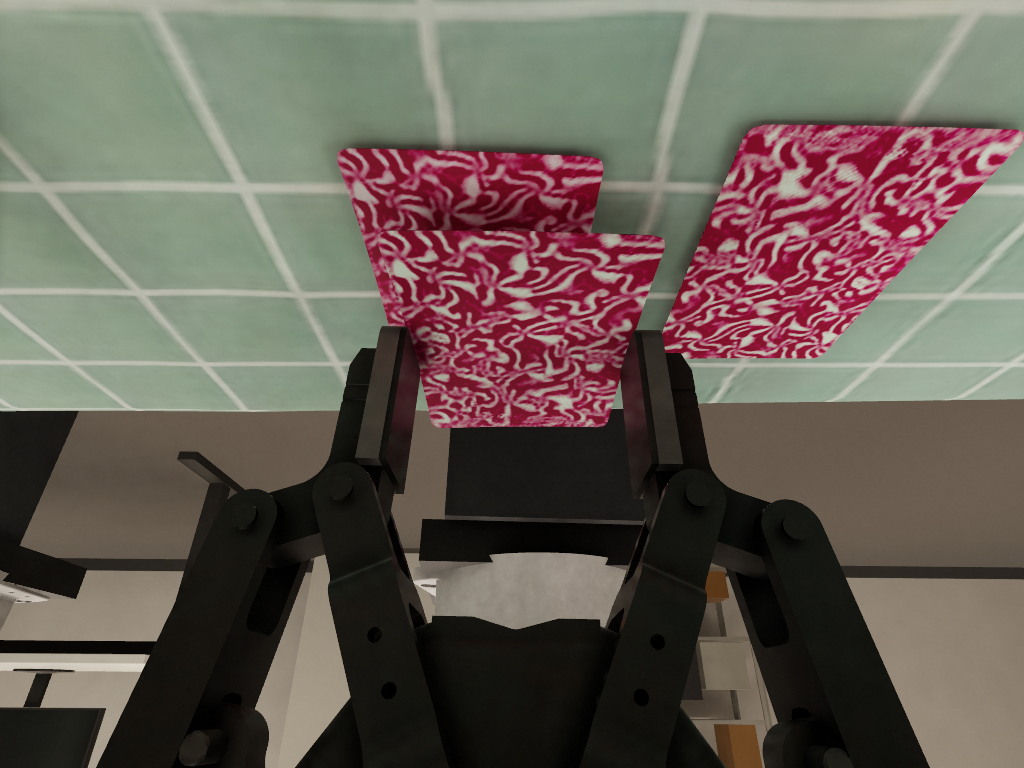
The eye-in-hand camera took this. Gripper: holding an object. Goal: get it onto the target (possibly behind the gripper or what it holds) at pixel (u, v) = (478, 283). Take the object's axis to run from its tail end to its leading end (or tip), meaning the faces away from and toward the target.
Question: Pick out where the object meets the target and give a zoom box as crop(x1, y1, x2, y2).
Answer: crop(280, 0, 840, 560)
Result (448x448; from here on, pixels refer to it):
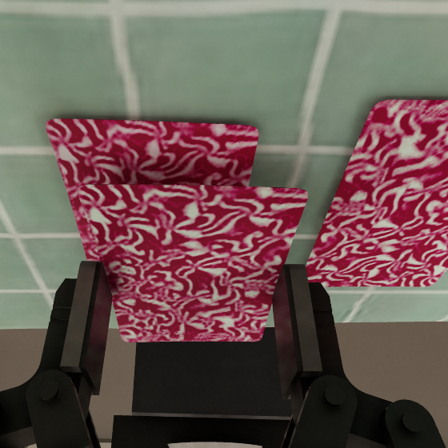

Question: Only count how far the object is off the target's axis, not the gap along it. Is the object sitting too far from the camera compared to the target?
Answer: Yes

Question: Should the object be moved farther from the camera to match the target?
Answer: No

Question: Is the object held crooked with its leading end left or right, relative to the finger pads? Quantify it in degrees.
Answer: 0°

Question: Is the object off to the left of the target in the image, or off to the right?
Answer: It's off to the right.

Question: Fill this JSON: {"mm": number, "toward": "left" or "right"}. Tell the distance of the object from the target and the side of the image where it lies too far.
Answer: {"mm": 11.6, "toward": "right"}

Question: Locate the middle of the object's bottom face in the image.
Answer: [192, 277]

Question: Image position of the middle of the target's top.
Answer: [158, 226]

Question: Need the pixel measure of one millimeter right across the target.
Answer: 2.9

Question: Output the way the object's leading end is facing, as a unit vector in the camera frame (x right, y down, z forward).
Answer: [0.02, -0.87, 0.50]

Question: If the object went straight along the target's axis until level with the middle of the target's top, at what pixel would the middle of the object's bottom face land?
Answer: [192, 230]
